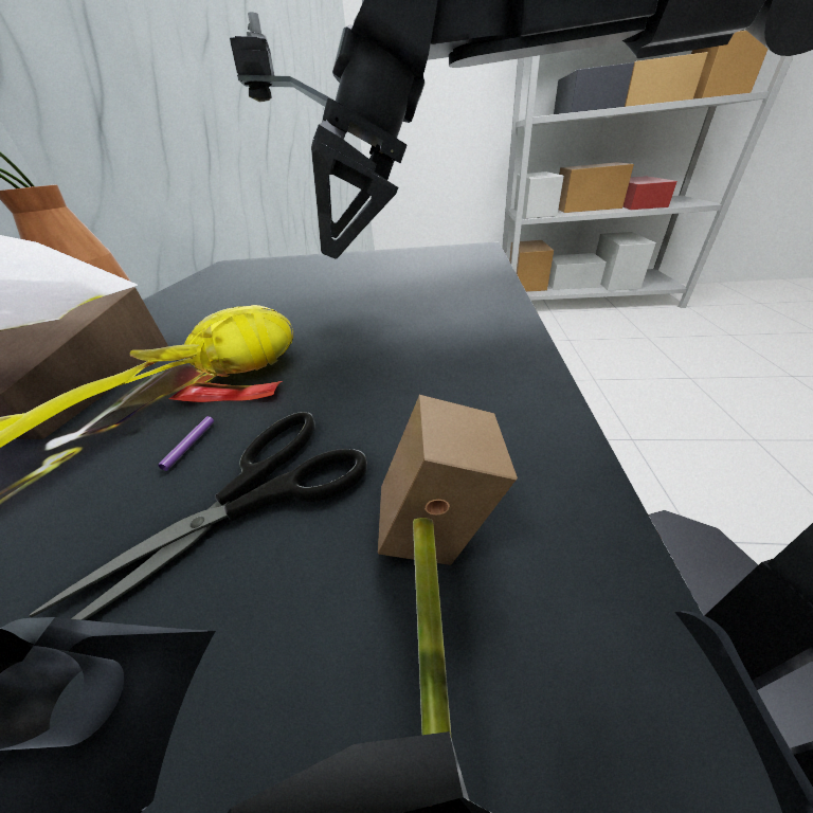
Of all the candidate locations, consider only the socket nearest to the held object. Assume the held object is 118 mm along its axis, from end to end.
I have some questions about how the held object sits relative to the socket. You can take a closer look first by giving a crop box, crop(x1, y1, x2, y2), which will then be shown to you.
crop(360, 450, 510, 600)
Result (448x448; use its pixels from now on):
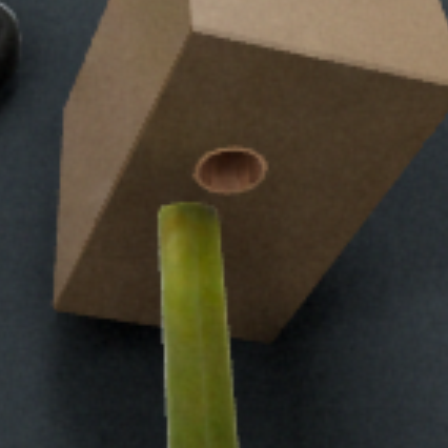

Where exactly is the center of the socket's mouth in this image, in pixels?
(230,171)

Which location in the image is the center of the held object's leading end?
(187,206)

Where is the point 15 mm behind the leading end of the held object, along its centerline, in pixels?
(194,327)

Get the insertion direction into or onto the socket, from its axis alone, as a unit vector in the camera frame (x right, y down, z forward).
[-0.01, -0.60, 0.80]

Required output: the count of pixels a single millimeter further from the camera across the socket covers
4.6

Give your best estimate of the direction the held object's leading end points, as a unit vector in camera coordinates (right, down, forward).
[-0.02, -0.70, 0.71]

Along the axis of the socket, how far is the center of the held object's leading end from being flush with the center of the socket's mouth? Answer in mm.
6.3 mm

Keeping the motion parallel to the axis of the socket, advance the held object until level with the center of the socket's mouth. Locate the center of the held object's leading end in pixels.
(184,164)

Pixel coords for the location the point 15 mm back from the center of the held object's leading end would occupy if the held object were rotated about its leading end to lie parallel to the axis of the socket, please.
(194,319)

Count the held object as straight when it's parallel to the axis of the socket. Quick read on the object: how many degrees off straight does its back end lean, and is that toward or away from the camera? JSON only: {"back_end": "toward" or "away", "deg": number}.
{"back_end": "away", "deg": 7.4}

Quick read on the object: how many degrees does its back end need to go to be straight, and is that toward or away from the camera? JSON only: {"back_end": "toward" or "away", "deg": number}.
{"back_end": "toward", "deg": 7.4}

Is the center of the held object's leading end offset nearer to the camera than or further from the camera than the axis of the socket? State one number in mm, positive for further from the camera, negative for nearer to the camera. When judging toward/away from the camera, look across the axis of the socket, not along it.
-2.0

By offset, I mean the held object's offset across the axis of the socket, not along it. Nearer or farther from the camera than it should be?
nearer

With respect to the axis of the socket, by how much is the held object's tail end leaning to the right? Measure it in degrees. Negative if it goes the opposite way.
-0.5

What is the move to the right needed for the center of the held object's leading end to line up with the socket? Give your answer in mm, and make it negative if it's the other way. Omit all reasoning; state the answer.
5.9

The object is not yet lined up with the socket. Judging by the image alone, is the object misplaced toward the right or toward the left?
Toward the left
